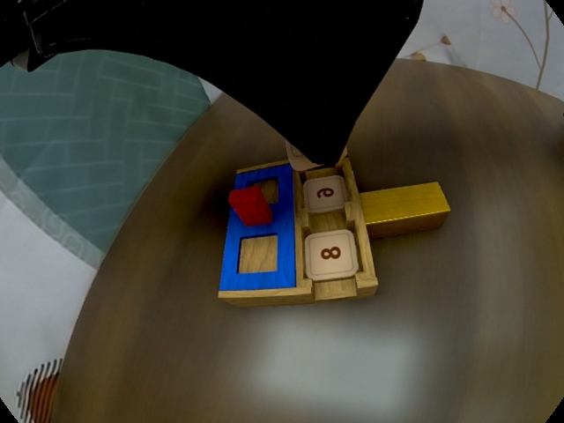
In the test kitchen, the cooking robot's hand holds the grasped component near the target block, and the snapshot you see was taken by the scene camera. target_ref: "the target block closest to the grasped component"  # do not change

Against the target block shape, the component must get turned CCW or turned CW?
CW
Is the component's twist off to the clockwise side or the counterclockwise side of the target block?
counterclockwise
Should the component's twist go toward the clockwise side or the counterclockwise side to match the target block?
clockwise
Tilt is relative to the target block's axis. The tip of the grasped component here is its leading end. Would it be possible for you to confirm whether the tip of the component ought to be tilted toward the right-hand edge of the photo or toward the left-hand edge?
It ought to be tilted toward the left-hand edge.
